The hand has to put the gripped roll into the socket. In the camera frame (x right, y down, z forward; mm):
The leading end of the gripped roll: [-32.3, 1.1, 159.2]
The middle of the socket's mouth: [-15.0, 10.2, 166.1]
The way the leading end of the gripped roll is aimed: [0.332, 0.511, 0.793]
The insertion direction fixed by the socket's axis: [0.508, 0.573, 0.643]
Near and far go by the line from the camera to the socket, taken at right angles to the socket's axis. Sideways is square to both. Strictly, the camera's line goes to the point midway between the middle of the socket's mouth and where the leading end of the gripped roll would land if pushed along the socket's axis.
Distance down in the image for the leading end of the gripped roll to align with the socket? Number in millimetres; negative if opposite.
-5.8
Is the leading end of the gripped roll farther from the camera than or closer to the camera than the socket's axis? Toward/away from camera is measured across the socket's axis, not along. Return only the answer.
farther
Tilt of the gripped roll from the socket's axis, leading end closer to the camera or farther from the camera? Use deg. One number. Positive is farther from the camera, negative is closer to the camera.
13
